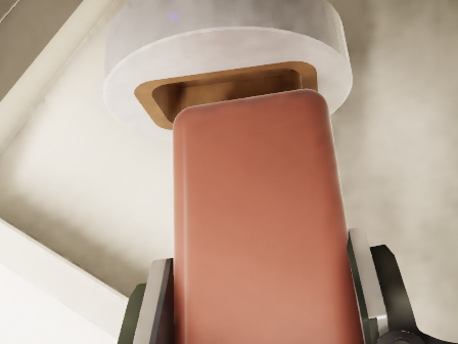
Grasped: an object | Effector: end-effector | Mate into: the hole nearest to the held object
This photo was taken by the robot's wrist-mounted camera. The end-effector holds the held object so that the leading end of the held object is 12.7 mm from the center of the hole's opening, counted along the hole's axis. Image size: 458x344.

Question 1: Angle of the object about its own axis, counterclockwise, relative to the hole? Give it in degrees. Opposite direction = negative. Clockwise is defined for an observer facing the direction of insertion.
3.3
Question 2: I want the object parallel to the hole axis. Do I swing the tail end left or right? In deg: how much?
Right, 0.4°
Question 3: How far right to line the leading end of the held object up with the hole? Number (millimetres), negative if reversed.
-8.3
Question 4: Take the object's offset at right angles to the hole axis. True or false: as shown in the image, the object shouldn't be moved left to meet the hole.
False
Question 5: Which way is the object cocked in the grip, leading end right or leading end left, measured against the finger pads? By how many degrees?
Right, 1.2°
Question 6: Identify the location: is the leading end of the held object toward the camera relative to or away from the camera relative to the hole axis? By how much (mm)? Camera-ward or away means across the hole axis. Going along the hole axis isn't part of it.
Toward, 13.5 mm
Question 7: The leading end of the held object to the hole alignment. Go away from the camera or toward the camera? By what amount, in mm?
Away, 13.5 mm
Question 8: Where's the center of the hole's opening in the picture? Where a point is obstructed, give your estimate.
[230, 99]
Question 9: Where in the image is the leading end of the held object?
[253, 111]
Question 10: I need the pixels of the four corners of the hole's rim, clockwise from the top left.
[145, 86], [299, 65], [304, 109], [173, 127]
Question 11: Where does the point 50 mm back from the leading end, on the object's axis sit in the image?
[265, 249]
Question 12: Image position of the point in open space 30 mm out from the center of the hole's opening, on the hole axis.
[235, 170]
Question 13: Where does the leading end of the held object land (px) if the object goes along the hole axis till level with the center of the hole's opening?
[250, 81]
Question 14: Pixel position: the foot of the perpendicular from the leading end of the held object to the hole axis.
[233, 128]
